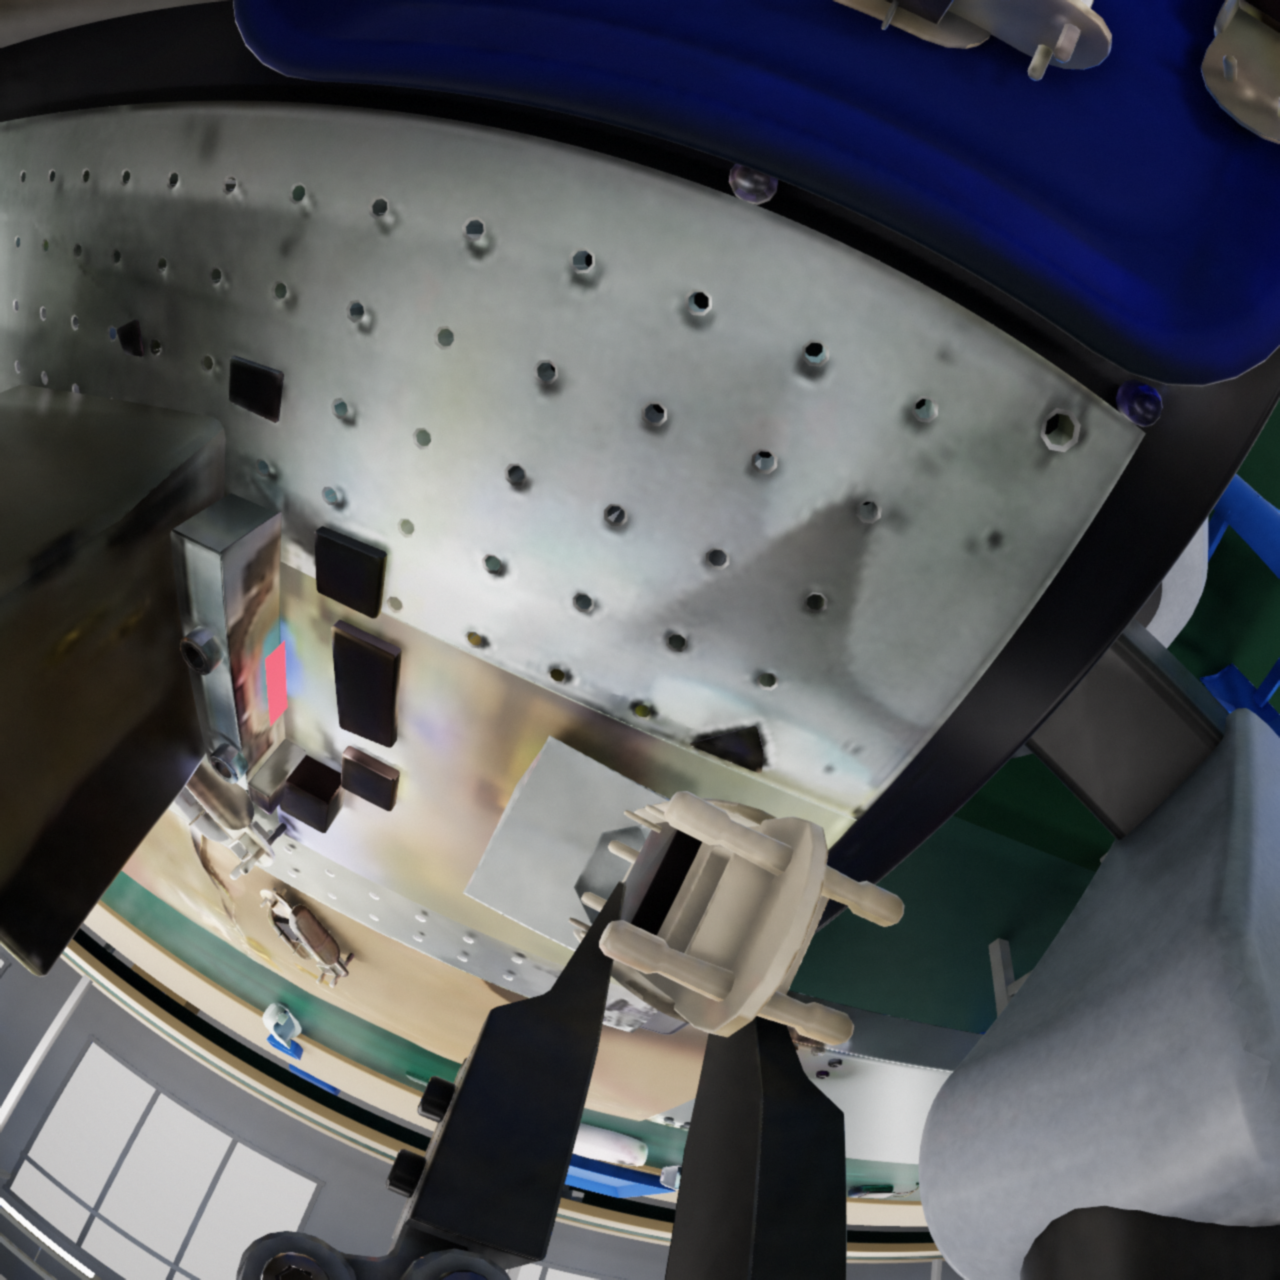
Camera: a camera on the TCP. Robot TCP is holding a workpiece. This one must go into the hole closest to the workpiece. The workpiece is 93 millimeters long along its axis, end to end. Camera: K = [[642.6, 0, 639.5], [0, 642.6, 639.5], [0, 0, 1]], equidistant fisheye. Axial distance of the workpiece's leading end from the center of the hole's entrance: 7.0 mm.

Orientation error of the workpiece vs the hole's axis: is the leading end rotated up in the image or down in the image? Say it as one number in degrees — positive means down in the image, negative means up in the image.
0

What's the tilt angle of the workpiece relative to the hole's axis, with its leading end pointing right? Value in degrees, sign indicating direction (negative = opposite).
0

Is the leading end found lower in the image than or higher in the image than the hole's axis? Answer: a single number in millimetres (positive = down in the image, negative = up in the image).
2
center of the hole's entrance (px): (621, 876)
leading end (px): (624, 885)
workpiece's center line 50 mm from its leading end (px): (681, 903)
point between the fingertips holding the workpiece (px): (678, 910)
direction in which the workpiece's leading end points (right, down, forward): [-0.21, 0.31, 0.93]
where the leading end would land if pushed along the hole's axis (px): (619, 883)
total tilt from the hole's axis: 0°
